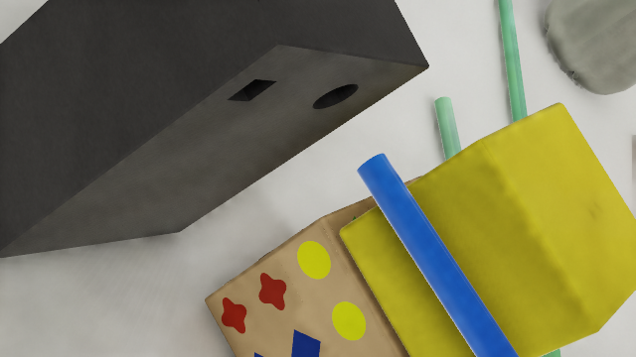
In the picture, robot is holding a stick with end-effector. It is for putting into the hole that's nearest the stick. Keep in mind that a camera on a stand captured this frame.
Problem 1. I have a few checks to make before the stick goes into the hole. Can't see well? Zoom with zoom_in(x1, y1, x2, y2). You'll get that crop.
zoom_in(210, 40, 500, 330)
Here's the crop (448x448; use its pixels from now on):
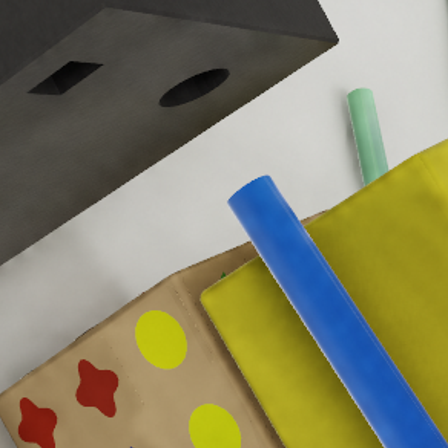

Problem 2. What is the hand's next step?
Tilt the stick's rear end 6.5° left and 4.8° away from the camera, pivoting on its leading end. Move the stick 3 mm away from the camera. Then push it straight in.

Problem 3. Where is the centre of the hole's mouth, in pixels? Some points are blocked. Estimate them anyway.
(194, 88)

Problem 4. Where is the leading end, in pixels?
(247, 188)

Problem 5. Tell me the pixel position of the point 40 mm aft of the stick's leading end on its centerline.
(399, 416)

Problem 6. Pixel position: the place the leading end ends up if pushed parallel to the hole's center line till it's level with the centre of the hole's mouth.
(193, 82)

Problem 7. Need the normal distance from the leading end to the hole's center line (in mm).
3 mm
